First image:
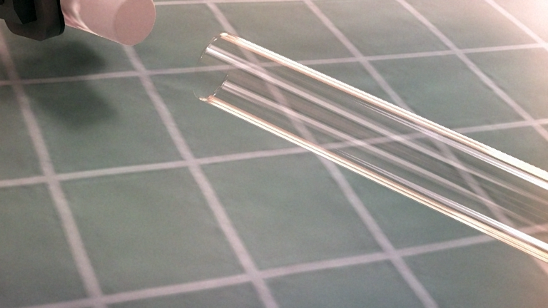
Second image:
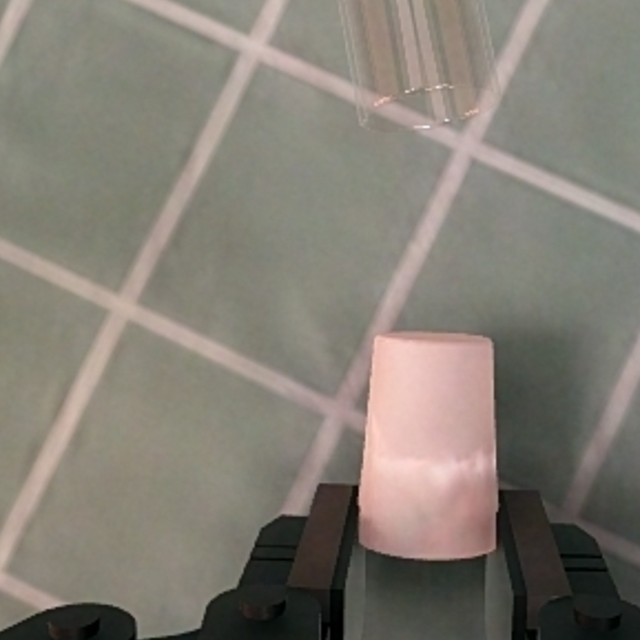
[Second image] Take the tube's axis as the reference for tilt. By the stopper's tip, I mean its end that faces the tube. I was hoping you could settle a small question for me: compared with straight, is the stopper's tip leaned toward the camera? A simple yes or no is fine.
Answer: Yes
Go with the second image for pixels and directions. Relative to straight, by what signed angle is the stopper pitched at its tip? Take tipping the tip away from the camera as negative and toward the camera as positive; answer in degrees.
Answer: +7°
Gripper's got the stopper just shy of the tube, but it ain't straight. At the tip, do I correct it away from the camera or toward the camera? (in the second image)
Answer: Away
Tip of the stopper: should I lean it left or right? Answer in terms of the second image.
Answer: Left.
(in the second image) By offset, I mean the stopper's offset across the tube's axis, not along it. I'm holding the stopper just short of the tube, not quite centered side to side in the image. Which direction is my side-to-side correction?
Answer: Rightward.
